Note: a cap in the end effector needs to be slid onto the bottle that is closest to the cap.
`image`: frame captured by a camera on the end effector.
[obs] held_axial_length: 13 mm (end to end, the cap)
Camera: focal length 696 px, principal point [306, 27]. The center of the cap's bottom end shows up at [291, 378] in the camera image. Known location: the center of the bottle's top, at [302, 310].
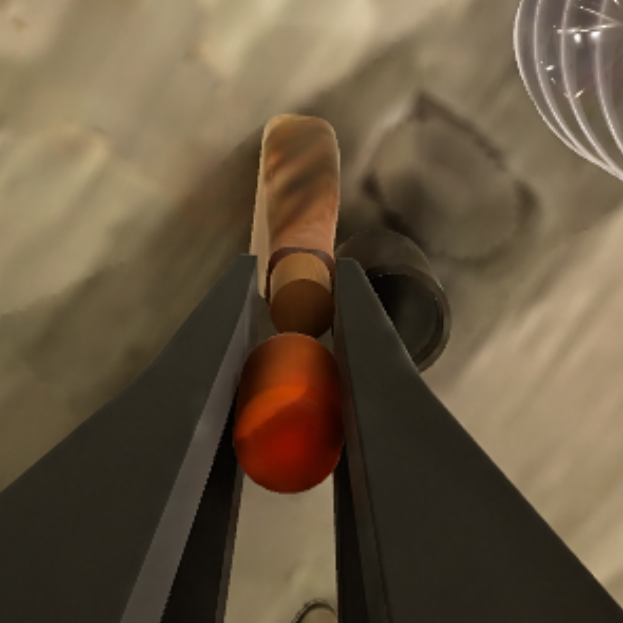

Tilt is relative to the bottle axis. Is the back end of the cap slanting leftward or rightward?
It slants leftward.
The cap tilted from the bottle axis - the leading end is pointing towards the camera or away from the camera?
Away
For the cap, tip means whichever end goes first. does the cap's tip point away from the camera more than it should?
yes
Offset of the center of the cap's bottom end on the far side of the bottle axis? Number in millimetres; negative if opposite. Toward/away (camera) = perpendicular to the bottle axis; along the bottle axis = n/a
+3
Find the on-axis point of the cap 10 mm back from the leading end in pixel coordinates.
[288, 426]
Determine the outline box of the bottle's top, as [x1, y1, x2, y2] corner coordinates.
[269, 278, 335, 341]
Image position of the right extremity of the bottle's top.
[335, 307]
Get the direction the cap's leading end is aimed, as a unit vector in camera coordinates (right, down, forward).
[0.00, -0.02, 1.00]
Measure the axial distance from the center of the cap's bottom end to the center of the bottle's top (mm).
12 mm
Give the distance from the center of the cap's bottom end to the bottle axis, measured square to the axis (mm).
4 mm
